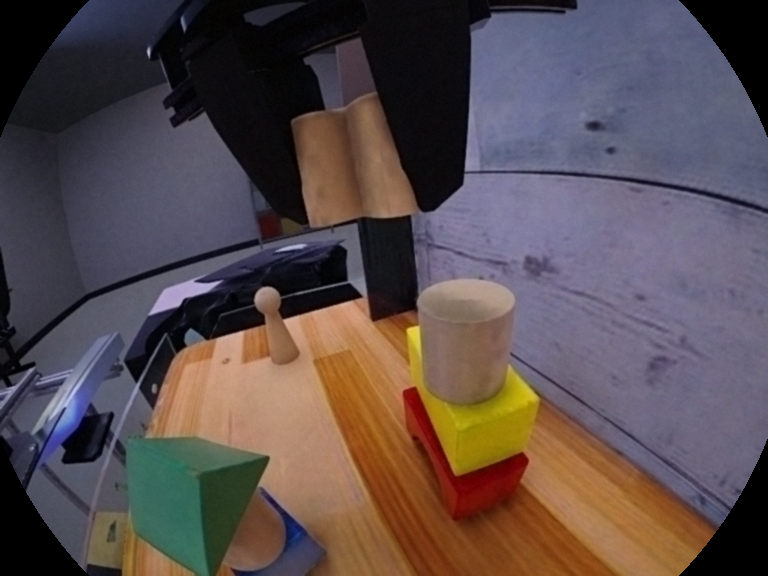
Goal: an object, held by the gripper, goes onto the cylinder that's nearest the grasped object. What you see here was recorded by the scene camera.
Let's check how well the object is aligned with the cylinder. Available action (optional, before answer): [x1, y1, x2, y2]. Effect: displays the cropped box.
[220, 20, 610, 410]
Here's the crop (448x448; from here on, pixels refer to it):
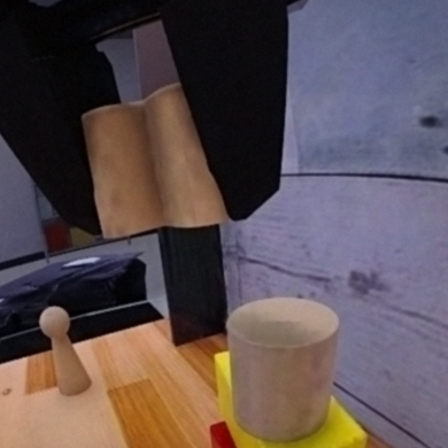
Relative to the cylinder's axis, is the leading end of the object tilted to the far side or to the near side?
Far side
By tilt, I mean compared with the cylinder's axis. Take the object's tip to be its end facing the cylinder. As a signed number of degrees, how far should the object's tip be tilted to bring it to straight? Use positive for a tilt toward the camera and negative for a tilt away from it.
+2°
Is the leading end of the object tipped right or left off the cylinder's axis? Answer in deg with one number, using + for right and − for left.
+3
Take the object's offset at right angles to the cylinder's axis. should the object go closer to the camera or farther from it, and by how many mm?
farther from the camera, 4.2 mm
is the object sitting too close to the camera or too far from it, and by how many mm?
too close to the camera, 4.2 mm
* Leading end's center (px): (178, 218)
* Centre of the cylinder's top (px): (283, 317)
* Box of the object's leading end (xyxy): [95, 202, 246, 241]
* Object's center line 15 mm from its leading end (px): (165, 150)
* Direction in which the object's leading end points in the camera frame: [0.18, 0.90, 0.40]
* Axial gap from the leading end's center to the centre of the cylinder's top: 26.8 mm
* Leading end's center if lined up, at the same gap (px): (279, 208)
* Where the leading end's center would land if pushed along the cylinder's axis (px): (193, 331)
